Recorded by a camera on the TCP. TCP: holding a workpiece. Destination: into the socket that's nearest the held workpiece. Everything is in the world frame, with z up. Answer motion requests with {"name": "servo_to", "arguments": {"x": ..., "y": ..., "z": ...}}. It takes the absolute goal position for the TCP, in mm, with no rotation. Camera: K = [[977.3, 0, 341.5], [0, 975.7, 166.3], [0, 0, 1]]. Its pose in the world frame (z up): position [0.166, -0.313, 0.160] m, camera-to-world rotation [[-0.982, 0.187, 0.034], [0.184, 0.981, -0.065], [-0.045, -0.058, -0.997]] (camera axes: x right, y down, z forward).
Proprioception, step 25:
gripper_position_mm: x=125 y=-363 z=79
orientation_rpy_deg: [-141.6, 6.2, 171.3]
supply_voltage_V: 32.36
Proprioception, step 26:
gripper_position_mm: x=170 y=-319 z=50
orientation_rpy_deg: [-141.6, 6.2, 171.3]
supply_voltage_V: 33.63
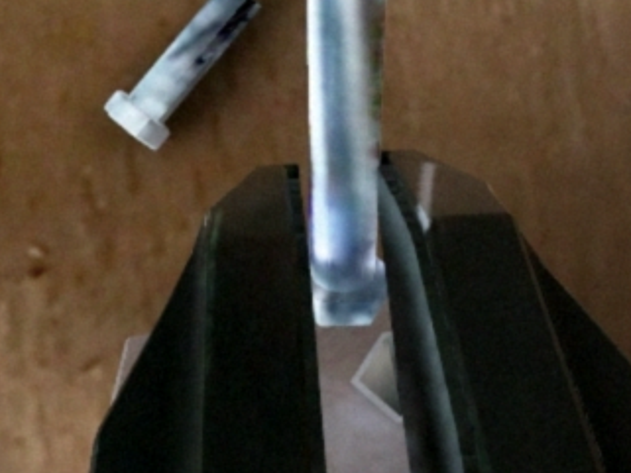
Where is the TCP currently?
x=170 y=-319 z=50

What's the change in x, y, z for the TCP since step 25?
x=45 y=44 z=-29

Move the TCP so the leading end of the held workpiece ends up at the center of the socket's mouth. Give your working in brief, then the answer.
Now at x=170 y=-319 z=50
Move by x=-8 y=11 z=-6
x: 170 - 8 = 162
y: -319 + 11 = -308
z: 50 - 6 = 44
Answer: {"name": "servo_to", "arguments": {"x": 162, "y": -308, "z": 44}}
